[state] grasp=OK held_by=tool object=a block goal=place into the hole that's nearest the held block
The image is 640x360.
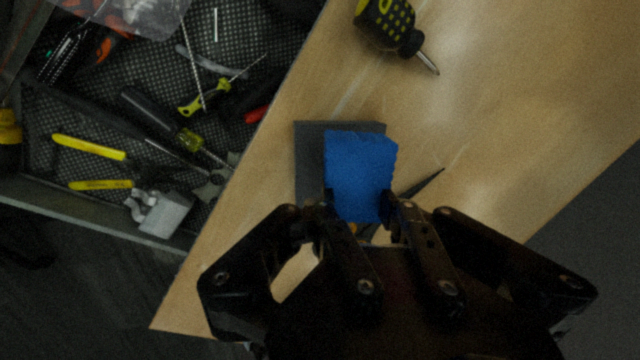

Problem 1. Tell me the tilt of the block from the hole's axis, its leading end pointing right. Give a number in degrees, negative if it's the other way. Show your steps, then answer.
Leading end at (351, 169)
20 mm back along its center line: (355, 179)
If it were straight, that would be at (360, 178)
The difference has a component of 4.6 px left
At about 1.32 px/mm, that's 4.6 / 1.32 = 3.5 mm
Its tail end leans asin(3.5 / 20) = 10° that way, so its leading end points right
Answer: 10

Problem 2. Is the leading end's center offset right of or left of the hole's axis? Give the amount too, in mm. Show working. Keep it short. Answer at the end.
Leading end at (351, 169), hole at (346, 172)
Gap along the axis ≈ 29.3 mm
Pushed straight in, it lands at (341, 158)
Its miss has a component of 6.5 px left
Scale that way ≈ 1.0 px/mm
Offset = 6.5 / 1.0 = 6.5 mm
Answer: 6.5 mm left

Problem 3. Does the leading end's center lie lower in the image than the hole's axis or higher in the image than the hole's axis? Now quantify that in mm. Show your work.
Leading end at (351, 169), hole at (346, 172)
Gap along the axis ≈ 29.3 mm
Pushed straight in, it lands at (341, 158)
Its miss has a component of 14.6 px up in the image
Scale that way ≈ 0.98 px/mm
Offset = 14.6 / 0.98 = 14.9 mm
Answer: 14.9 mm higher
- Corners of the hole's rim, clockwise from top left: (322, 138), (375, 138), (367, 200), (320, 204)
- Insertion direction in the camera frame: [-0.18, -0.40, 0.90]
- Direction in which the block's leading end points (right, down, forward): [-0.01, -0.41, 0.91]
